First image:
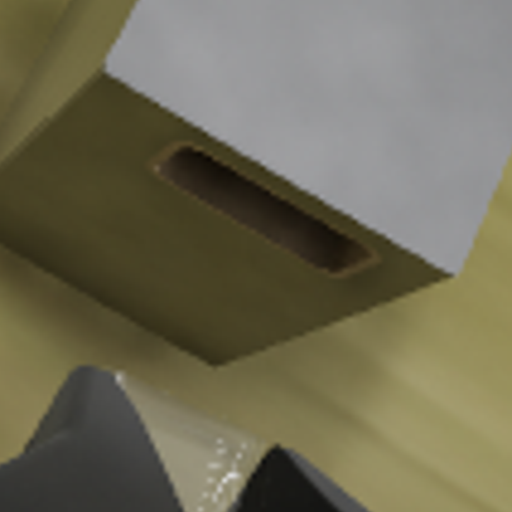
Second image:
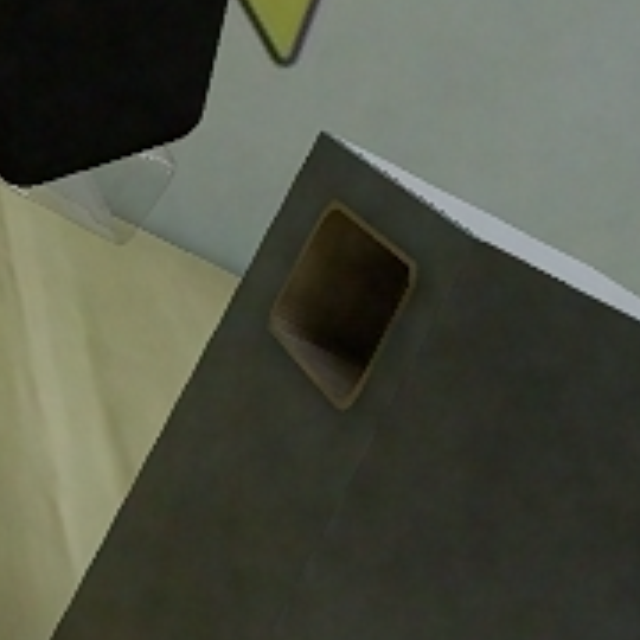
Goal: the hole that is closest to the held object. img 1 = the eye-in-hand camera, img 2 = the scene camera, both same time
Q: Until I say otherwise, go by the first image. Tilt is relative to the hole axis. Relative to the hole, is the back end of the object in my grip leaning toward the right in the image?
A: Yes

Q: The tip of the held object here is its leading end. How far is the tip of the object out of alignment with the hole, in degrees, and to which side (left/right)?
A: 7 degrees, left

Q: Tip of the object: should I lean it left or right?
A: Right.

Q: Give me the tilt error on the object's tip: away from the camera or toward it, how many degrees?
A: Away from the camera, 2°

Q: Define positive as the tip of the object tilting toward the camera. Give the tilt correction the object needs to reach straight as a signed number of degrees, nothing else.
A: 2

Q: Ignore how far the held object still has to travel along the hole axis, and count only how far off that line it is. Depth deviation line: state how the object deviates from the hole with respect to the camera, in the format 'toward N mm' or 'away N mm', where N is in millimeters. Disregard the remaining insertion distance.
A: toward 2 mm
